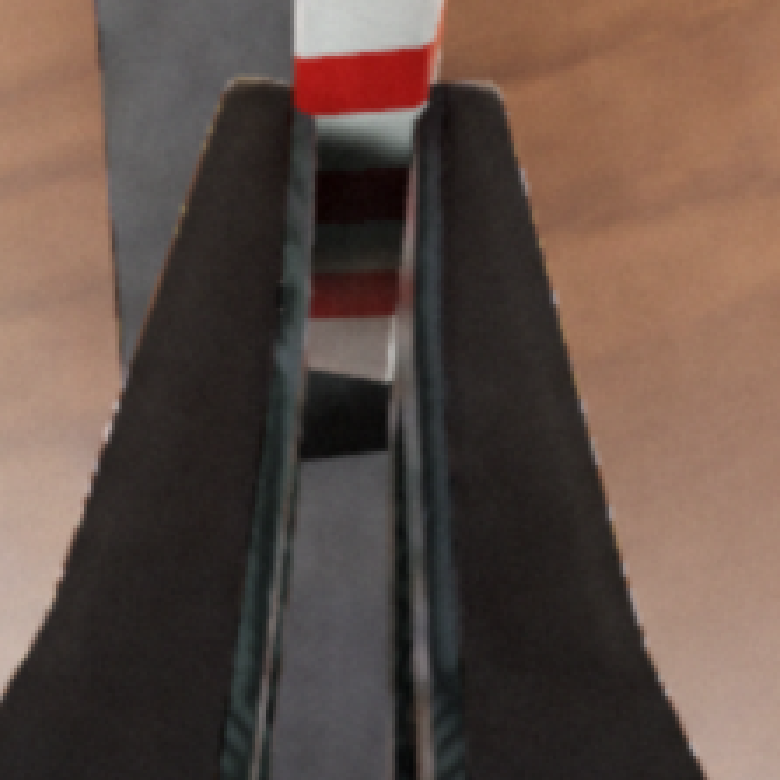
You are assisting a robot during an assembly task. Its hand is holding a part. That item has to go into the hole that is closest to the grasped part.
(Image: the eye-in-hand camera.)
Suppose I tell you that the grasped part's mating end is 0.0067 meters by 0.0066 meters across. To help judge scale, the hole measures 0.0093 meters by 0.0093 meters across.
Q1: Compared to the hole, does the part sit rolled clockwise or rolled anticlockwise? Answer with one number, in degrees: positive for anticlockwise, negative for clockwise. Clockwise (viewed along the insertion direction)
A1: -16

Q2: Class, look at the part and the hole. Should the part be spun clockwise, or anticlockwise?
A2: anticlockwise

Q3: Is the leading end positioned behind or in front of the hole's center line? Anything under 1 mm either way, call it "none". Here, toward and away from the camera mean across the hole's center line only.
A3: in front

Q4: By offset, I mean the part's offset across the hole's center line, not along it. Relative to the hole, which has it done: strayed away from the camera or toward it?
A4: toward

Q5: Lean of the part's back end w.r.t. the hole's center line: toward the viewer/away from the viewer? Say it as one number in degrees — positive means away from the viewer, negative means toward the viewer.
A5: -6

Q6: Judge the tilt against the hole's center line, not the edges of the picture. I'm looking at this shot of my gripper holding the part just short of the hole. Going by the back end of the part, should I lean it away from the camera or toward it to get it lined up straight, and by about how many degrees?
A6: Away from the camera, 6°

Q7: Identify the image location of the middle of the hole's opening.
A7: x=348, y=396

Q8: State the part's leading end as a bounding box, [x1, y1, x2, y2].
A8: [283, 270, 412, 387]

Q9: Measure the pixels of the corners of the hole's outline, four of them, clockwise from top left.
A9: x=274, y=347, x=407, y=331, x=424, y=446, x=287, y=463

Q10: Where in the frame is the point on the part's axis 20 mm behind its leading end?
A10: x=361, y=157

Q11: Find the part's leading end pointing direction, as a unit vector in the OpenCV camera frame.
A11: [-0.01, 0.48, 0.88]

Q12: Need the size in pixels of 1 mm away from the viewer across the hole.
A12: 12.5

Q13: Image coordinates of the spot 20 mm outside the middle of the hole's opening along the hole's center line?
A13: x=329, y=232

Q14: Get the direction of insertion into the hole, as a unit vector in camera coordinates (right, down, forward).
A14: [0.09, 0.57, 0.82]

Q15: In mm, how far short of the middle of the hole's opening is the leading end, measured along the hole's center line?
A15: 24 mm

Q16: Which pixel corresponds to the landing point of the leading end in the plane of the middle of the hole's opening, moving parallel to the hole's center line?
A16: x=370, y=519

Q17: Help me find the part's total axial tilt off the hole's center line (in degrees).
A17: 8
